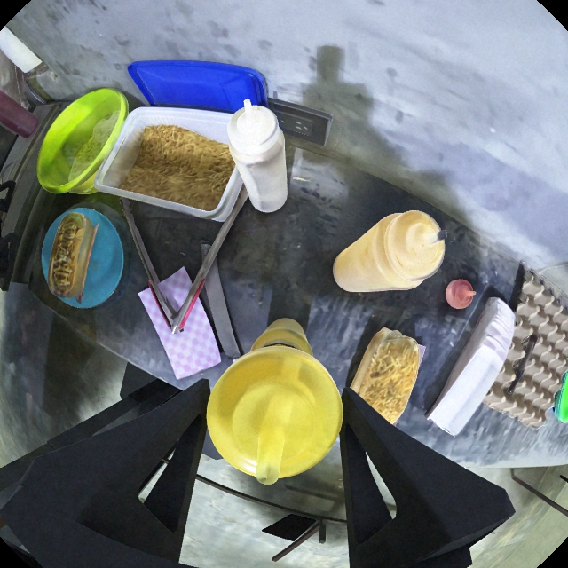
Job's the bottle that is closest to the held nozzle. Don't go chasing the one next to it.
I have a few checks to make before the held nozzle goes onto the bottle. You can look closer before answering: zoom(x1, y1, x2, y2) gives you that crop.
zoom(130, 290, 390, 550)
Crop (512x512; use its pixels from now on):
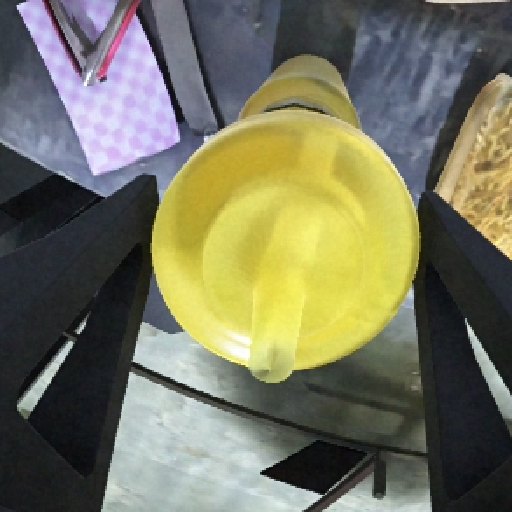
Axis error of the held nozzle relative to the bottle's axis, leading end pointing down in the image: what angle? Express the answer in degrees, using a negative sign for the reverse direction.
4.0
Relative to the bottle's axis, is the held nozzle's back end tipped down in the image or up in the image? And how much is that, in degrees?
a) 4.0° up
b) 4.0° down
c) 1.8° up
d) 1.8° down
a
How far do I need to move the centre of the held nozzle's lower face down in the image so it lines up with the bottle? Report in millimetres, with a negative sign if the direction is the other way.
14.4
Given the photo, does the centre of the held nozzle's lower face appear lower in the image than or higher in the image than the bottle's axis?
higher
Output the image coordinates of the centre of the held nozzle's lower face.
[287, 232]
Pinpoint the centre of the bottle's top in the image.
[294, 159]
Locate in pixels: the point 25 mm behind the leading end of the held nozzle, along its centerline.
[281, 278]
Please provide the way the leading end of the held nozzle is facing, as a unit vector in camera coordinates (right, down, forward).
[0.00, 0.13, 0.99]
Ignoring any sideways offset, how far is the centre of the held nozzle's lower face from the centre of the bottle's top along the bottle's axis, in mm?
Hard to tell at this size: roughly 103 to 127 mm. A closer look would help.
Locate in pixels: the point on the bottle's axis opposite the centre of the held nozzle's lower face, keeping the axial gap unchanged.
[271, 286]
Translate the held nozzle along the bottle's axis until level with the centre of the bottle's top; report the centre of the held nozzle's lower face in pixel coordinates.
[302, 127]
